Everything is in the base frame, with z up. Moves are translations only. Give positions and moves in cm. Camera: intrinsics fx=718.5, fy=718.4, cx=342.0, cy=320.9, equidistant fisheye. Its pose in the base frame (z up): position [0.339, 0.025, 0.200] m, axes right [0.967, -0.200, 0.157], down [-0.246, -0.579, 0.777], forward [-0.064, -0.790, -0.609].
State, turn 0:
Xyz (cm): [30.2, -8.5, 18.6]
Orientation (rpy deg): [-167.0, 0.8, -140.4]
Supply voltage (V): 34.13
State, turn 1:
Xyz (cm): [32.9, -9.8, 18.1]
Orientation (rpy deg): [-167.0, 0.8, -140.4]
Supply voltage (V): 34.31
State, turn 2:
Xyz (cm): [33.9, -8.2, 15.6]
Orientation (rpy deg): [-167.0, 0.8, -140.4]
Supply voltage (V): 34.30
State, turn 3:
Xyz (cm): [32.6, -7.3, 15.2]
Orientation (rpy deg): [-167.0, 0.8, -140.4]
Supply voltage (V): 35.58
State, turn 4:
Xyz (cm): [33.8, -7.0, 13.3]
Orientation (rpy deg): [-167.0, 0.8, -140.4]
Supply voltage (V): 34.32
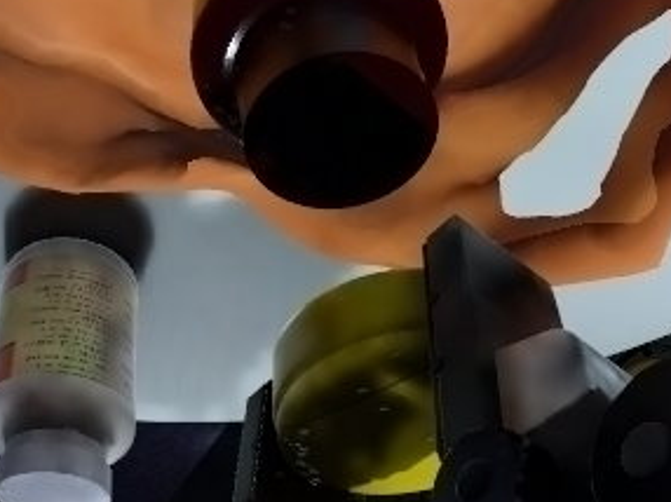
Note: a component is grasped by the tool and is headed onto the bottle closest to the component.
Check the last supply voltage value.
34.32 V
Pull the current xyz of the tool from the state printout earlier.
[33.8, -7.0, 13.3]
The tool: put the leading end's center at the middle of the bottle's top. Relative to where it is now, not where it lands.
[0.0, 2.2, -3.0]
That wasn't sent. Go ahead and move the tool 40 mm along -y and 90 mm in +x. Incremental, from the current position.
[9.0, -4.0, 0.0]
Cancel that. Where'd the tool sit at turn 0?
[30.2, -8.5, 18.6]
